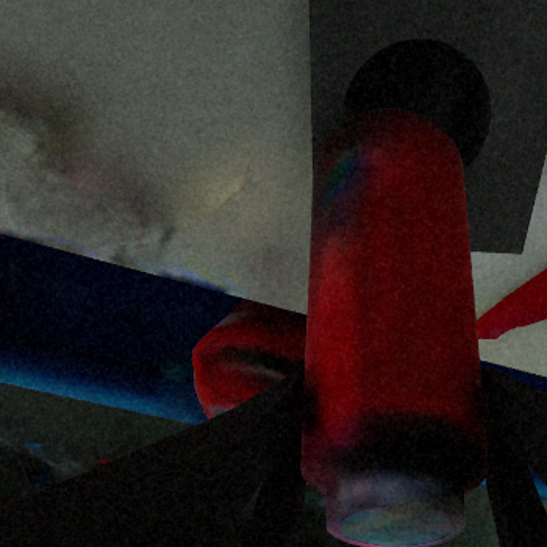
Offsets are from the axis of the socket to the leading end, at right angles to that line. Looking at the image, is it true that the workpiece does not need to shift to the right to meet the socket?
No
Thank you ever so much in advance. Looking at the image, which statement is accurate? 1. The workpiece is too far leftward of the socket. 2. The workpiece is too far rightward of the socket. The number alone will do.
1
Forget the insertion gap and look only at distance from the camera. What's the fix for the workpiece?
Move it toward the camera.
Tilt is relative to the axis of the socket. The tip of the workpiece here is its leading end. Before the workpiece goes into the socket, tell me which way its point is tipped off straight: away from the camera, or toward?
Toward
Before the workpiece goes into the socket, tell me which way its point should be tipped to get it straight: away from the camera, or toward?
Away
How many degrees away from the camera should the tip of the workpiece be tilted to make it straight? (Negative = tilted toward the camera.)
13°
